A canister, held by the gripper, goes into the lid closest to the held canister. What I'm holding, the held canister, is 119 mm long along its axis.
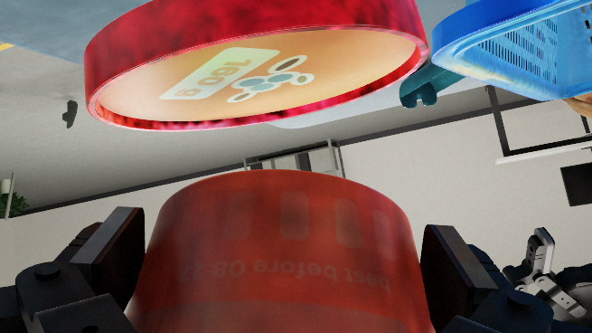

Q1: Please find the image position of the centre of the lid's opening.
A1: [260, 92]

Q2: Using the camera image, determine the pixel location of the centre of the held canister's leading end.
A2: [283, 231]

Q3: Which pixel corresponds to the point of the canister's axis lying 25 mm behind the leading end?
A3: [279, 306]

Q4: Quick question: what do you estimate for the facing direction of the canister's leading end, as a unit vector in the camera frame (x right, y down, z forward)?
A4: [0.05, -0.82, 0.57]

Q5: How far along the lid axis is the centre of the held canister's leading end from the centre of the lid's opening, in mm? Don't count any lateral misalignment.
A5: 48.4 mm

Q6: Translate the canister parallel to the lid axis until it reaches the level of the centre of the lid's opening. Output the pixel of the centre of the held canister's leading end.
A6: [259, 93]

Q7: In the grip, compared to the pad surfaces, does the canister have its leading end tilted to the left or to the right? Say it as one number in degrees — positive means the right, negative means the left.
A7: -0.4

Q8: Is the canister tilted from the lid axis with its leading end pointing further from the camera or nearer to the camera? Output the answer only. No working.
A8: further

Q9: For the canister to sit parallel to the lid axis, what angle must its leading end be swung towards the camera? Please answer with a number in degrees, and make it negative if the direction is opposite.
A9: +26.6

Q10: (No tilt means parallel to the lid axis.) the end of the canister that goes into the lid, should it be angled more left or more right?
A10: left

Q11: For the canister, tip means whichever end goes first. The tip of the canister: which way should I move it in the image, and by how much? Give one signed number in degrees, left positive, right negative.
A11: 11.2°

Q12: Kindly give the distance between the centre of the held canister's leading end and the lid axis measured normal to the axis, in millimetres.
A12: 0.8 mm
